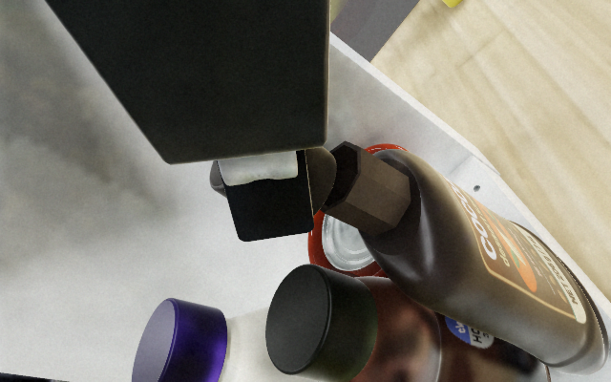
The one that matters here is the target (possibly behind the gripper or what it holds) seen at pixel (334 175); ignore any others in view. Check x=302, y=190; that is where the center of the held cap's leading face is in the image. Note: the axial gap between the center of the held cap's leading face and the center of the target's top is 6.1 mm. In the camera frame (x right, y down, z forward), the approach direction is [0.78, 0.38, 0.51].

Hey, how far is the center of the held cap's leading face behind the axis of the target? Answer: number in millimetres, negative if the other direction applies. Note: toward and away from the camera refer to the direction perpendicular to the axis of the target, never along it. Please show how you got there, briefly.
Leading end at x=302, y=190, target at x=334, y=175
Gap along the axis ≈ 6.1 mm
Pushed straight on, it lands at x=316, y=197
Its miss has a component of 5.5 px away from the viewer
Scale that way ≈ 1.65 px/mm
Offset = 5.5 / 1.65 = 3.3 mm
Answer: +3.3
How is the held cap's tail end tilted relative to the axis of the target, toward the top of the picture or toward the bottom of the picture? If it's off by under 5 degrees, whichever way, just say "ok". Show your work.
Leading end at x=302, y=190
10 mm back along its center line: x=279, y=174
If it were straight, that would be at x=277, y=178
The difference has a component of 4.0 px toward the top of the picture
At about 3.21 px/mm, that's 4.0 / 3.21 = 1.2 mm
Its tail end leans asin(1.2 / 10) = 7° that way, so its leading end points toward the bottom of the picture
Answer: Up
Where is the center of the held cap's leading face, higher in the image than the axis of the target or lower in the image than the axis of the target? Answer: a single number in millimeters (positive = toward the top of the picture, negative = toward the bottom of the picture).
-9.0
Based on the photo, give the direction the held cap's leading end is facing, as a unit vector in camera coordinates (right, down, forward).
[0.72, 0.49, 0.50]
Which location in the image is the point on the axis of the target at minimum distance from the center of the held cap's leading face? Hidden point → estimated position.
x=320, y=167
